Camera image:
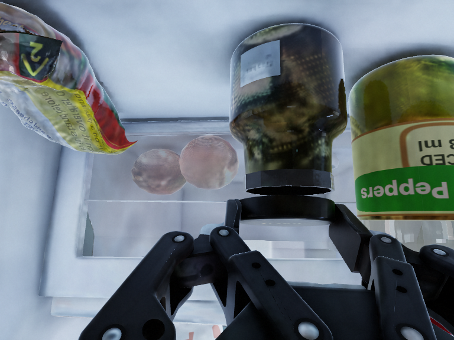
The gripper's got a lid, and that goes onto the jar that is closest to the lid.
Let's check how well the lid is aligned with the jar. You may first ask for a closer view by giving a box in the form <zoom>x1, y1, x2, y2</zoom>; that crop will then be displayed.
<zoom>190, 90, 390, 290</zoom>
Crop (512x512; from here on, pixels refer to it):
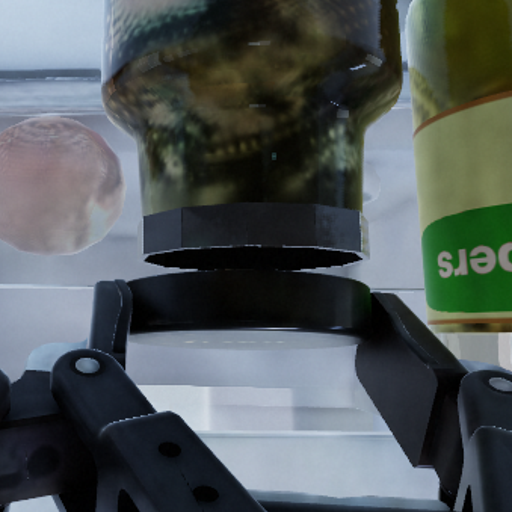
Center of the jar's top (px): [249, 260]
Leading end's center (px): [238, 290]
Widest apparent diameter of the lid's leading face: 254 px
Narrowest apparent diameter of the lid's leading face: 38 px
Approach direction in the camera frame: [0.02, -0.98, 0.19]
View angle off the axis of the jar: 83 degrees
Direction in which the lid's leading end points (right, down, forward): [0.03, -0.96, 0.27]
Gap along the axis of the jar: 7 mm
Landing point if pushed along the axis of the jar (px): [237, 263]
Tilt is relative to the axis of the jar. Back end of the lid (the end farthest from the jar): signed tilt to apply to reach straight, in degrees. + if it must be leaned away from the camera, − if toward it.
4°
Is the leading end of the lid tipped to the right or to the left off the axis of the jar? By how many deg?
0 degrees
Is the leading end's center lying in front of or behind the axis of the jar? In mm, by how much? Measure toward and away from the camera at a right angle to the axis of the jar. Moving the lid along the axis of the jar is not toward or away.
Hard to tell from this view: somewhere between 2 mm behind and 15 mm behind. A closer look or another angle would help.
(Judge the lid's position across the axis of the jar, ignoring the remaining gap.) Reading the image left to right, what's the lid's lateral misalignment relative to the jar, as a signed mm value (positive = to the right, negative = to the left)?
-3 mm
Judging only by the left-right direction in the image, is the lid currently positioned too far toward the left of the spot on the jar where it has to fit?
Yes
